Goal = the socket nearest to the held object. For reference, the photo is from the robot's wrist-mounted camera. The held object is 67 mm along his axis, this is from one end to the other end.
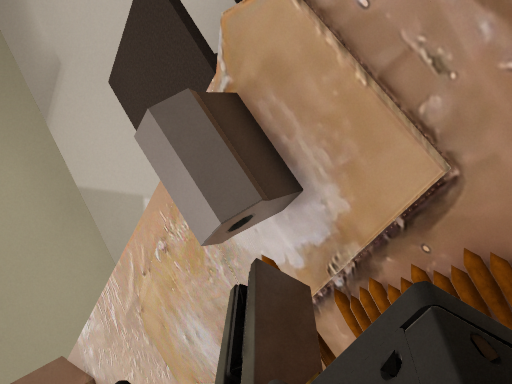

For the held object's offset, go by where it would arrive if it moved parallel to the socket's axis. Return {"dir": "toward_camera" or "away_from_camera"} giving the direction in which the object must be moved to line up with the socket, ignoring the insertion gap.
{"dir": "toward_camera"}
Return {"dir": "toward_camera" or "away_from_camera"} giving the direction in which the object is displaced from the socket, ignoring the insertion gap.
{"dir": "away_from_camera"}
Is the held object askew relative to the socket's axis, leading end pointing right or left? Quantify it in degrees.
0°
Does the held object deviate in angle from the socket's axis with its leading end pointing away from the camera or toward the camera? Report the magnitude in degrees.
5° away
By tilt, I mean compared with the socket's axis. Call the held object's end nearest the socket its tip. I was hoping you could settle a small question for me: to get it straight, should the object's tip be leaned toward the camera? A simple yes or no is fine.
Yes
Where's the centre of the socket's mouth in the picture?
(240, 223)
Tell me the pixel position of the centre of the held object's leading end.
(261, 254)
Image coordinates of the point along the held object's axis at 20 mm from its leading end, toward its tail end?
(288, 296)
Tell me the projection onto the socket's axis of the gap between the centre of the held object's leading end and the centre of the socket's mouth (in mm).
15
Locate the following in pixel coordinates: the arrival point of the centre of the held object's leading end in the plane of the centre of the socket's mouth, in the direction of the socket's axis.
(242, 224)
